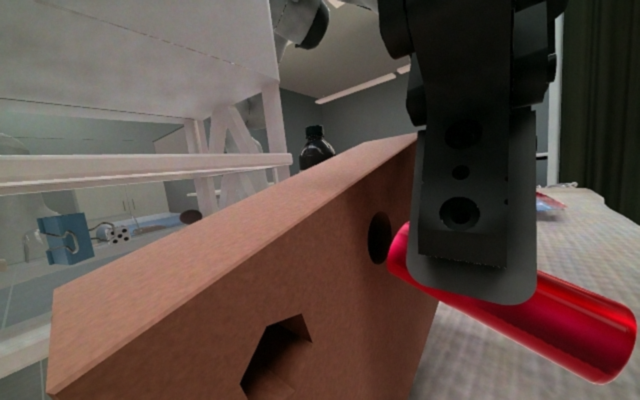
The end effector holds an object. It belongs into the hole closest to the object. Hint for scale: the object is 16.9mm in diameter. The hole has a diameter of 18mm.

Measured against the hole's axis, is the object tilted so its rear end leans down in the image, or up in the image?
down

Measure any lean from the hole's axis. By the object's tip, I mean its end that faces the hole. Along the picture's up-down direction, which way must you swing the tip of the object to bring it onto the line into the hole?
Downward

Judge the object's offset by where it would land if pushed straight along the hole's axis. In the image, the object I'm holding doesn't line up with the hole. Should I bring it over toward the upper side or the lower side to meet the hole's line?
upper

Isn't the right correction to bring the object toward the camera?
No

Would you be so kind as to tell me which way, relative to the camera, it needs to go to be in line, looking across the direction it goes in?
Away from the camera

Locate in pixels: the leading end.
x=401, y=246

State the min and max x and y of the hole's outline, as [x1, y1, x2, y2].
[367, 211, 391, 264]

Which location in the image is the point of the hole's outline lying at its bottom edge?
x=378, y=264

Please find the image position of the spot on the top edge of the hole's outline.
x=382, y=211

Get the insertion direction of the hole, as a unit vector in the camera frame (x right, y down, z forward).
[-0.76, 0.00, 0.65]

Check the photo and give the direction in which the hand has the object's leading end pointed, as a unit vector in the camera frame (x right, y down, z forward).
[-0.69, -0.30, 0.66]

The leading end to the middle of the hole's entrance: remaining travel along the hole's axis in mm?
9 mm

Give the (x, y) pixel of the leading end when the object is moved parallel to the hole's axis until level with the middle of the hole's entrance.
x=375, y=242
